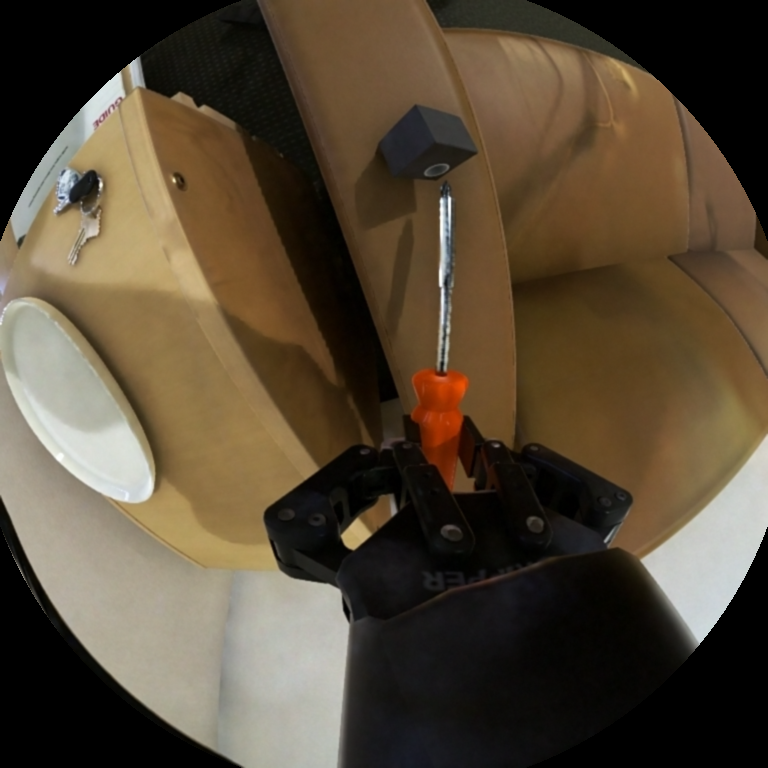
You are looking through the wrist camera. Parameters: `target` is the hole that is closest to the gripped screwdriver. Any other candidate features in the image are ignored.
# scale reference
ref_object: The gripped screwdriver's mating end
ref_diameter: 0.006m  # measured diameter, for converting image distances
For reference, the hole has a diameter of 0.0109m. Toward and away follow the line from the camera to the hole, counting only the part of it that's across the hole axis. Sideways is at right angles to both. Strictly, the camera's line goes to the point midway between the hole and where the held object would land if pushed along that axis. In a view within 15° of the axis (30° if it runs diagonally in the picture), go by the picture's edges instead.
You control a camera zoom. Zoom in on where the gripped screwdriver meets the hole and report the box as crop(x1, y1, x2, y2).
crop(400, 140, 500, 240)
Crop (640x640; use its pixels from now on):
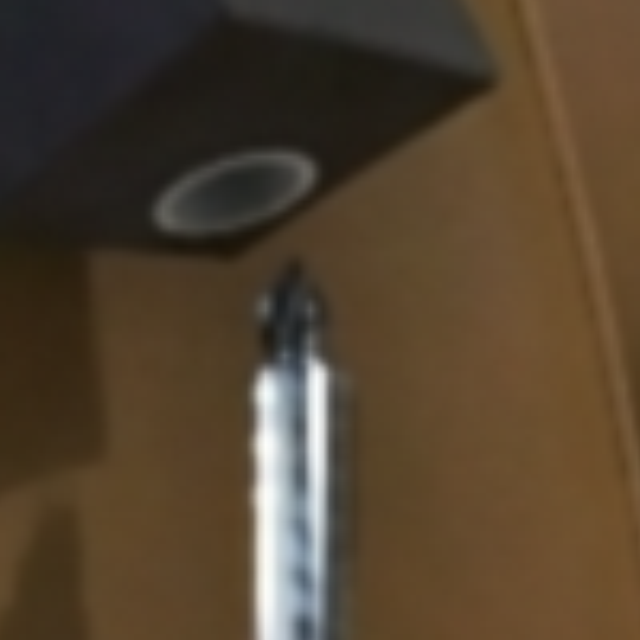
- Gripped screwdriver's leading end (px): [295, 258]
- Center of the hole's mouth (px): [235, 193]
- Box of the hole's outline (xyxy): [168, 159, 302, 226]
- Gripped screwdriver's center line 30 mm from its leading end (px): [298, 602]
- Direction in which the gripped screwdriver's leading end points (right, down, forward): [0.01, -0.94, -0.33]
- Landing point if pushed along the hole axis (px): [277, 217]
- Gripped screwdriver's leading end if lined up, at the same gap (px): [255, 236]
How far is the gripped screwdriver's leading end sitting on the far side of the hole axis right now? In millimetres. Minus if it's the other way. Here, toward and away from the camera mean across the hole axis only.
7.3
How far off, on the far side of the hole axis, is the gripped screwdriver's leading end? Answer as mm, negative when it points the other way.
7.3
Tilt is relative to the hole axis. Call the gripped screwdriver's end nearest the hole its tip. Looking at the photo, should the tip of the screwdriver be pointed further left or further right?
It should be pointed further left.
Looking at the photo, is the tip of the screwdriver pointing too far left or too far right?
It's pointing too far right.
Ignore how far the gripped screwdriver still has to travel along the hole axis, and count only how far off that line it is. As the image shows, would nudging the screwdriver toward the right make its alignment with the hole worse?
Yes
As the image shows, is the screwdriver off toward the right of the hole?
Yes
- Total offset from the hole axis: 7.7 mm
